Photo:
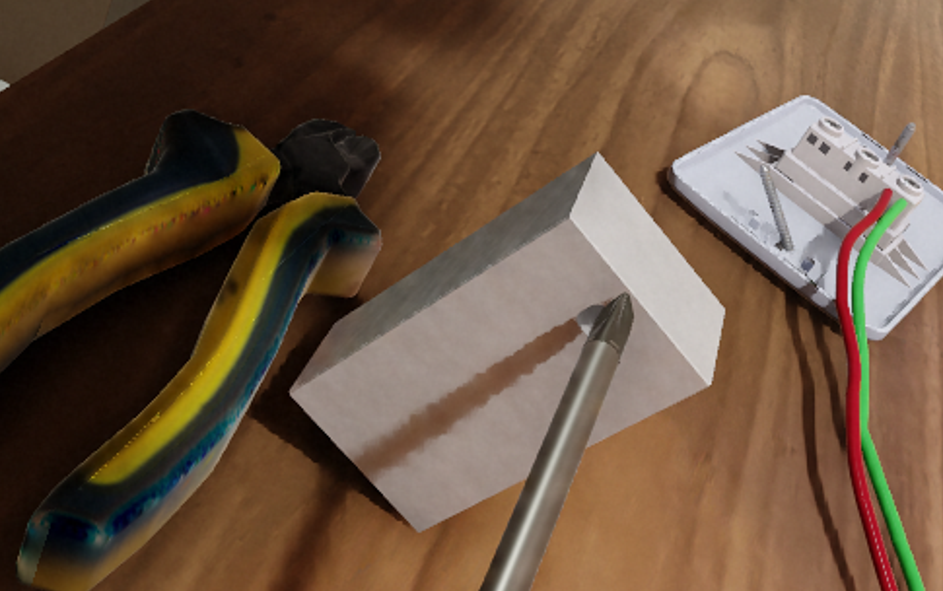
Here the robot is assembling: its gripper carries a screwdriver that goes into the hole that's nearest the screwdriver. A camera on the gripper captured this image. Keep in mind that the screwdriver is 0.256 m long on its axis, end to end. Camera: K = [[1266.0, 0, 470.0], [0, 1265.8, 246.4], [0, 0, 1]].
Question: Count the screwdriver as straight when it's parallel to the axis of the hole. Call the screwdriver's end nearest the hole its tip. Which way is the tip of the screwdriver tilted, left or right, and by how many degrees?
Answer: Right, 3 degrees
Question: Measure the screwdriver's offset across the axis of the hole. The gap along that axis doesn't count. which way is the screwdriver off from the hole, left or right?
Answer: right
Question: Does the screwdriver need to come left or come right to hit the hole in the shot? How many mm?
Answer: Left, 3.0 mm
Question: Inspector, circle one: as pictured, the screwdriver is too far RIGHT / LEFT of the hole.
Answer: Right
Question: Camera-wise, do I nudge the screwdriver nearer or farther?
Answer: farther
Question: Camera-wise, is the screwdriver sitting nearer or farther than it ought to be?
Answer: nearer
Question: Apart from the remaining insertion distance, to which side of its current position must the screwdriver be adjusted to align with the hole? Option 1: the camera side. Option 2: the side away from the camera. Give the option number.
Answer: 2
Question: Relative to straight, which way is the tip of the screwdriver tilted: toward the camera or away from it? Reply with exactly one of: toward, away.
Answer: toward
